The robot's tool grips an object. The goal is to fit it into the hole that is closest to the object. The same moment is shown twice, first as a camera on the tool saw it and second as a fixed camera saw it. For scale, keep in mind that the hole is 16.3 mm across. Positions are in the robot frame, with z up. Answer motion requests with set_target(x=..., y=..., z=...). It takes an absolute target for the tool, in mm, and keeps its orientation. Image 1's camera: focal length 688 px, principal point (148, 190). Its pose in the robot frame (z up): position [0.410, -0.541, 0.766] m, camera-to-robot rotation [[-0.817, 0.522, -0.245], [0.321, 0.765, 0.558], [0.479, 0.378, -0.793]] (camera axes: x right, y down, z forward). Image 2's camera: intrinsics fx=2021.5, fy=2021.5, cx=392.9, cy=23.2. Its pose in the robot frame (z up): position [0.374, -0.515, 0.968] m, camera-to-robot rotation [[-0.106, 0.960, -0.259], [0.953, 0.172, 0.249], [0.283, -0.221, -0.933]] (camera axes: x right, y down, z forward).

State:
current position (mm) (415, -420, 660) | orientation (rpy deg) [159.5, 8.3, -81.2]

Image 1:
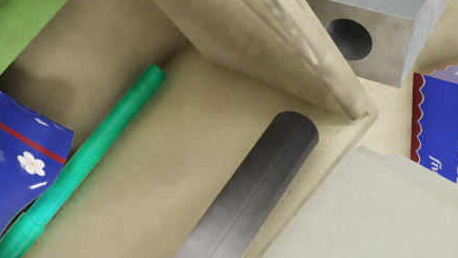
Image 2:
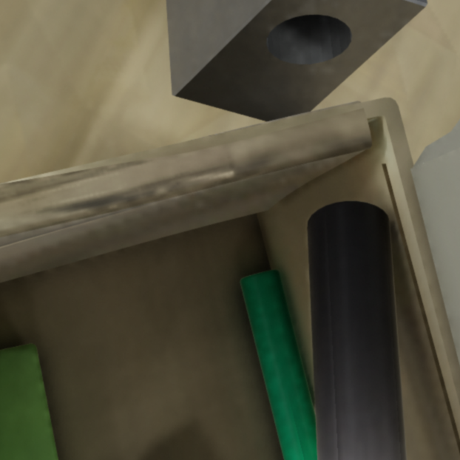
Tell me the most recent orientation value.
[159.5, 8.3, -81.2]
